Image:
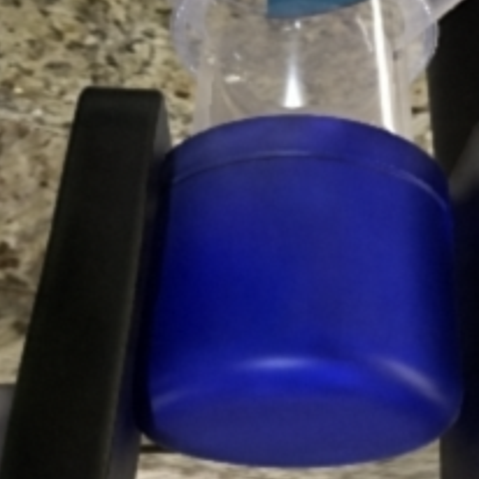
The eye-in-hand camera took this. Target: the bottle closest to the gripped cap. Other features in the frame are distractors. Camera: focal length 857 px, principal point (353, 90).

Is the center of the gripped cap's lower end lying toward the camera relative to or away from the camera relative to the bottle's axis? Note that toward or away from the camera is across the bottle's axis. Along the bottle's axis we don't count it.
toward
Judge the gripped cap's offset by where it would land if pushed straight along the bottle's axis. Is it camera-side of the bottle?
Yes.
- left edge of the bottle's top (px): (186, 170)
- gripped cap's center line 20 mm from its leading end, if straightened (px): (296, 394)
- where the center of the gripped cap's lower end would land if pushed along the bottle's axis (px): (301, 150)
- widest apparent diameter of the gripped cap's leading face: 299 px
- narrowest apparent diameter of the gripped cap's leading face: 151 px
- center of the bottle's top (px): (302, 172)
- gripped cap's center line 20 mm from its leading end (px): (295, 394)
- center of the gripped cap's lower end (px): (300, 198)
